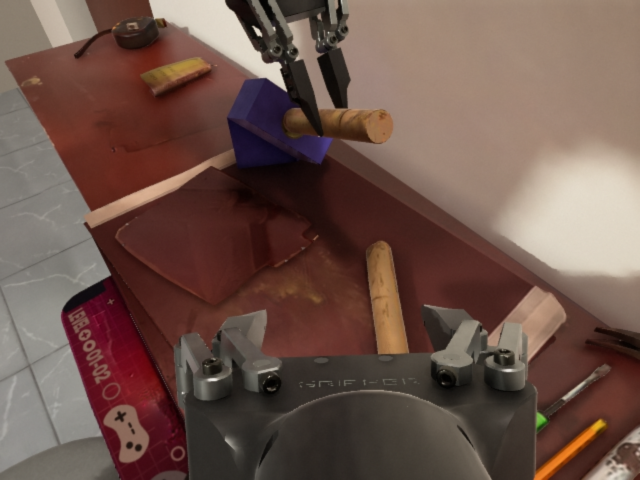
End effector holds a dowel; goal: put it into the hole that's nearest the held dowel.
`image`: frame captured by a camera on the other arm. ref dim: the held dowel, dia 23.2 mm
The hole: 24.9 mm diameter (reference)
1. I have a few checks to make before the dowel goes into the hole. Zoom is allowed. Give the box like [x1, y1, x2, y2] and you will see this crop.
[220, 70, 330, 180]
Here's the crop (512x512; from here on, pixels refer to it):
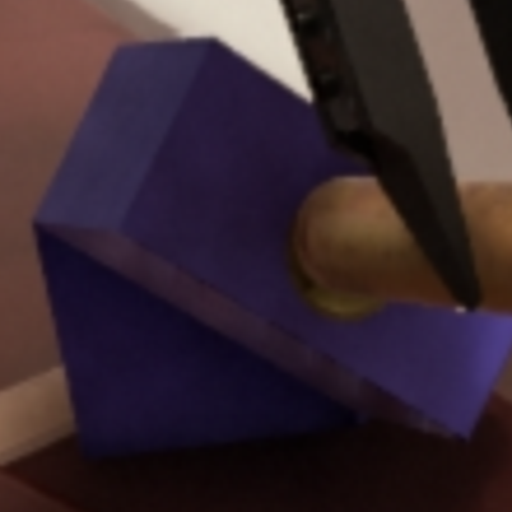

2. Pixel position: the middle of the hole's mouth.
(346, 253)

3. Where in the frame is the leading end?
(345, 236)

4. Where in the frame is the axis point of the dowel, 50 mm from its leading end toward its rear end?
(459, 244)

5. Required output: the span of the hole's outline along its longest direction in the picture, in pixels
120 px

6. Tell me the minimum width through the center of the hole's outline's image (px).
105 px

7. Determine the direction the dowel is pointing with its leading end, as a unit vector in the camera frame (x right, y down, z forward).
[-0.47, -0.26, 0.84]

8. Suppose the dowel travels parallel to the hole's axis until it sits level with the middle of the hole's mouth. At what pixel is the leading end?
(312, 233)

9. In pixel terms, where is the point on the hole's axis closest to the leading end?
(380, 257)

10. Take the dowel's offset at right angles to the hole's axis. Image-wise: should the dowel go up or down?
Down

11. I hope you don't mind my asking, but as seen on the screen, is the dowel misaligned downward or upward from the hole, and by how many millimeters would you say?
Upward, 3.4 mm

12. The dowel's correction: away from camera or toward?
Away from the camera.

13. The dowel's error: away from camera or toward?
Toward the camera.

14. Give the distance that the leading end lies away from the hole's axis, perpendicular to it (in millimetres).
9.1 mm
